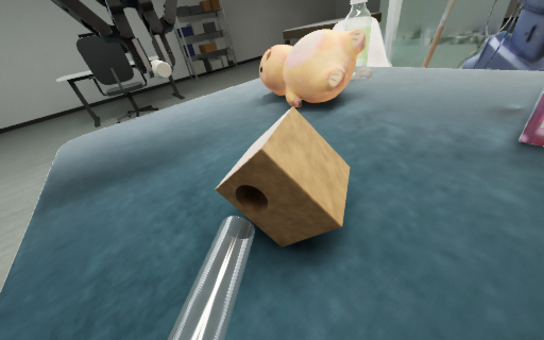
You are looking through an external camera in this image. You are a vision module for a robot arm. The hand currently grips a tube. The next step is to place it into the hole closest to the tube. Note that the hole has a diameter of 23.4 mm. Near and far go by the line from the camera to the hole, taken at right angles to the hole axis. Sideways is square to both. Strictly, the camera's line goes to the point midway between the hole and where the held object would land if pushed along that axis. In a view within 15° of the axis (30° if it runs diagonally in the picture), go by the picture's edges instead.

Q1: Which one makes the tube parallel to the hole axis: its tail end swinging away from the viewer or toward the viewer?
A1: away

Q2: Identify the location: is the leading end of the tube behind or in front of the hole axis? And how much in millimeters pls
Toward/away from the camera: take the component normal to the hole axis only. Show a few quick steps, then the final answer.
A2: Leading end at [238, 228], hole at [251, 199]
Gap along the axis ≈ 21.9 mm
Pushed straight in, it lands at [253, 201]
Its miss has a component of 1.2 px away from the viewer
Scale that way ≈ 0.95 px/mm
Offset = 1.2 / 0.95 = 1.3 mm
=> behind, 1.3 mm

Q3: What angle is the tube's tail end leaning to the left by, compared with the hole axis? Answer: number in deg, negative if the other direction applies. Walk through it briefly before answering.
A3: Leading end at [238, 228]
50 mm back along its center line: [201, 327]
If it were straight, that would be at [181, 324]
The difference has a component of 18.2 px to the right
At about 2.52 px/mm, that's 18.2 / 2.52 = 7.2 mm
Its tail end leans asin(7.2 / 50) = 8° that way, so its leading end points to the left
=> -8
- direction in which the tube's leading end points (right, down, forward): [0.16, -0.55, 0.82]
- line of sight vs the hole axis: 52 degrees
